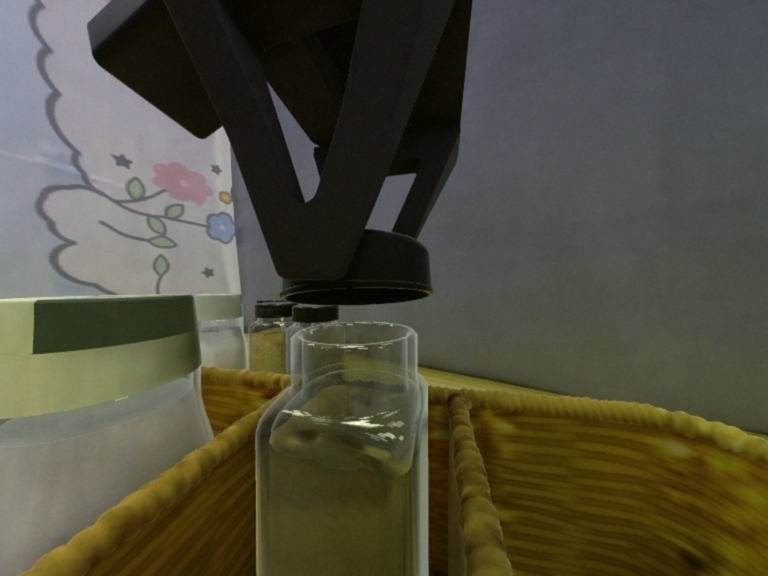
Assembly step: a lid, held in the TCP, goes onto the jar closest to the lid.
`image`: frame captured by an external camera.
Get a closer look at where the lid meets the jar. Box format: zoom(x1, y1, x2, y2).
zoom(240, 150, 530, 440)
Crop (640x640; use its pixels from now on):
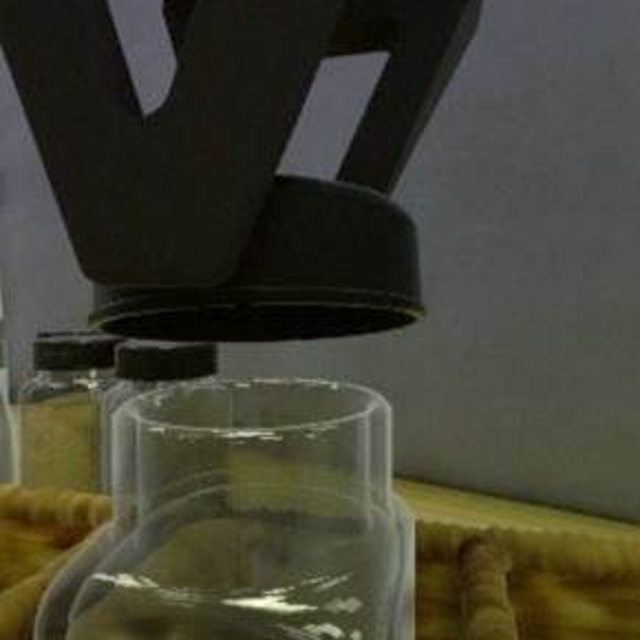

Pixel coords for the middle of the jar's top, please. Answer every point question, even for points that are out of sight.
(256, 398)

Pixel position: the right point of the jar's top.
(388, 395)

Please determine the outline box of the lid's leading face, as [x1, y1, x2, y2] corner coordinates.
[87, 302, 427, 343]

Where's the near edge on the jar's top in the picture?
(255, 434)

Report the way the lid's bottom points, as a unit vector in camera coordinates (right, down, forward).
[0.04, 0.99, -0.16]

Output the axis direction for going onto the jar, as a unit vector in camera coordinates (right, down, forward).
[0.00, 1.00, 0.01]

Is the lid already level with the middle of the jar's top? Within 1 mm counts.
No

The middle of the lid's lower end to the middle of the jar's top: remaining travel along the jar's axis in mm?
10 mm

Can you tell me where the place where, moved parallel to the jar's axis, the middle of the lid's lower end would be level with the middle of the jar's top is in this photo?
(264, 401)

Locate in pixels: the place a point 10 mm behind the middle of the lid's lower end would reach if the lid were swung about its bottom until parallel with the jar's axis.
(263, 255)

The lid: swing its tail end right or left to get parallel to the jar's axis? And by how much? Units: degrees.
1 degree right

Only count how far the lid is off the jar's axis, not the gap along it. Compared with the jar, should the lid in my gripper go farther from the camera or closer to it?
It should go farther from the camera.

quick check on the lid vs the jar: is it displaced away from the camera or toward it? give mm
toward the camera, 3 mm

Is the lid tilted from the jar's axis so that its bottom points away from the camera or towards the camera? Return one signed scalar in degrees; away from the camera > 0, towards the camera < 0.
-10

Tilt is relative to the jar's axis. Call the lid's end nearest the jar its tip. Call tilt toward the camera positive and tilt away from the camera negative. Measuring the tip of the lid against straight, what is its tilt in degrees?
+10°

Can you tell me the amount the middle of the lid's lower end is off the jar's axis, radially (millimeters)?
3
